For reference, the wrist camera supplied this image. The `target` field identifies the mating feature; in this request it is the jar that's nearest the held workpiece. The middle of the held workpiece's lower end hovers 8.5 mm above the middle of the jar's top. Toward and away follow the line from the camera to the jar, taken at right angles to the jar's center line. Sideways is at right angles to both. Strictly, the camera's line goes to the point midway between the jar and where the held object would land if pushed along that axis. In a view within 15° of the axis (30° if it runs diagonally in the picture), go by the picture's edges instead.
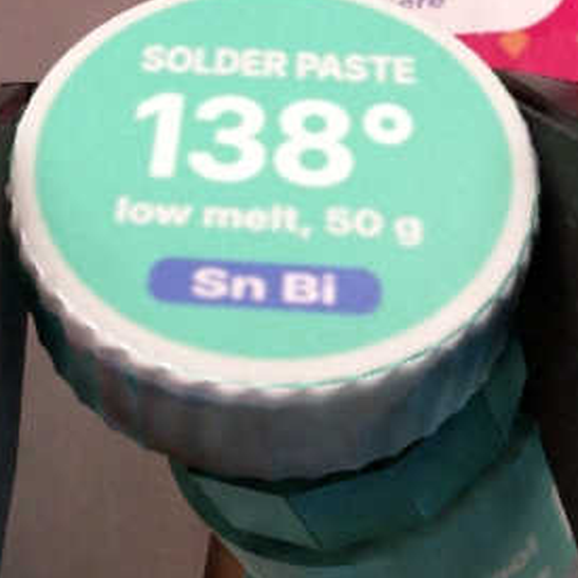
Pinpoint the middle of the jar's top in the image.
(310, 311)

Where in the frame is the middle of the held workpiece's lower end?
(269, 250)

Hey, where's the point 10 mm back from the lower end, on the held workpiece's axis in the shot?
(272, 169)

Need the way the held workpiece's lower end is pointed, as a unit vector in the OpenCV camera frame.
[0.01, 0.69, 0.73]

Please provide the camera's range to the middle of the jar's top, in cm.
10.2 cm

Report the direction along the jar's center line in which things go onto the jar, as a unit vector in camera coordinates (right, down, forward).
[0.38, 0.70, 0.61]

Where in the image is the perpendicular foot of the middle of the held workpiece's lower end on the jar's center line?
(274, 248)

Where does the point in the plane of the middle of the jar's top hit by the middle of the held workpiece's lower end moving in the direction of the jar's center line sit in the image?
(306, 313)

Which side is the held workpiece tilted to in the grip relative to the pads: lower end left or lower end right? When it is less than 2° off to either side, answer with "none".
none

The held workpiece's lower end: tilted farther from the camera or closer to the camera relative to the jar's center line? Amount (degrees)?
13° farther

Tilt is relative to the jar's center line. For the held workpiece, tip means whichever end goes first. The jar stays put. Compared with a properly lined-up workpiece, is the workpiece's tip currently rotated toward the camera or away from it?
The tip is rotated 13° away from the camera.
